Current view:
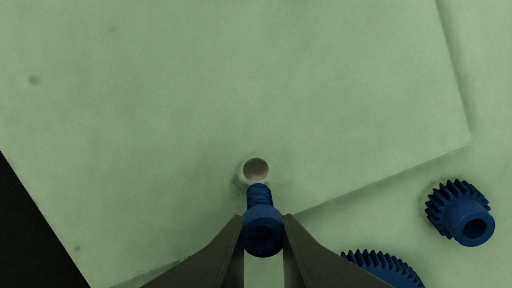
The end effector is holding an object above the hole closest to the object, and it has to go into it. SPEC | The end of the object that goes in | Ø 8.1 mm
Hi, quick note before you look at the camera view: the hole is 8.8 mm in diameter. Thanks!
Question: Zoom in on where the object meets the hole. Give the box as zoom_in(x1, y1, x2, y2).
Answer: zoom_in(180, 130, 300, 250)
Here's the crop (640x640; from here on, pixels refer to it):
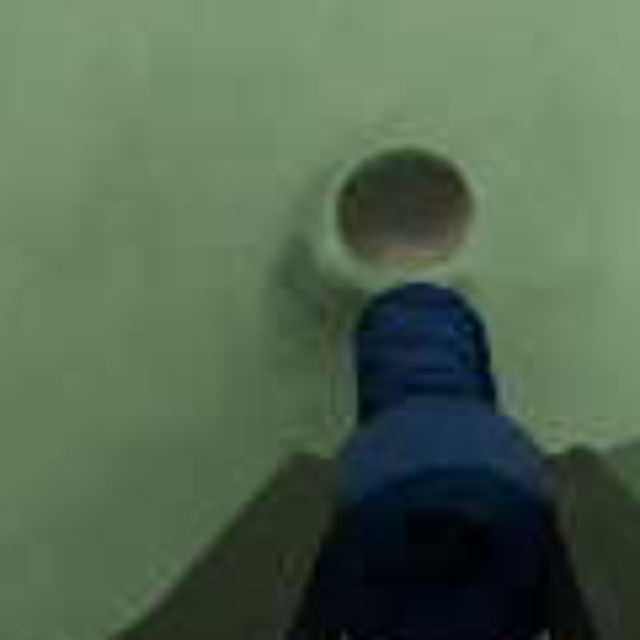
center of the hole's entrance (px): (405, 213)
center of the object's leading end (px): (420, 343)
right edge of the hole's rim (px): (472, 203)
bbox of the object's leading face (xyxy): [353, 281, 487, 404]
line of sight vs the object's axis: 24.8°
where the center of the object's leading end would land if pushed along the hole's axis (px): (403, 236)
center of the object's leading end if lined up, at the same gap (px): (421, 319)
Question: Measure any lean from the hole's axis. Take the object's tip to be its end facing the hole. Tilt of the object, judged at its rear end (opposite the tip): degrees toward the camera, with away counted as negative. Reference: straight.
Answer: 2.0°
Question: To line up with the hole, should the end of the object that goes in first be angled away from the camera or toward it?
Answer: toward
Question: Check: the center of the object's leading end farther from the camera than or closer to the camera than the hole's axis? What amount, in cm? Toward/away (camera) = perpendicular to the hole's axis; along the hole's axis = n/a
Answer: farther, 0.16 cm
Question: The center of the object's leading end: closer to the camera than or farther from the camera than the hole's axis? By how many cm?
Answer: farther, 0.16 cm
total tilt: 2.2°
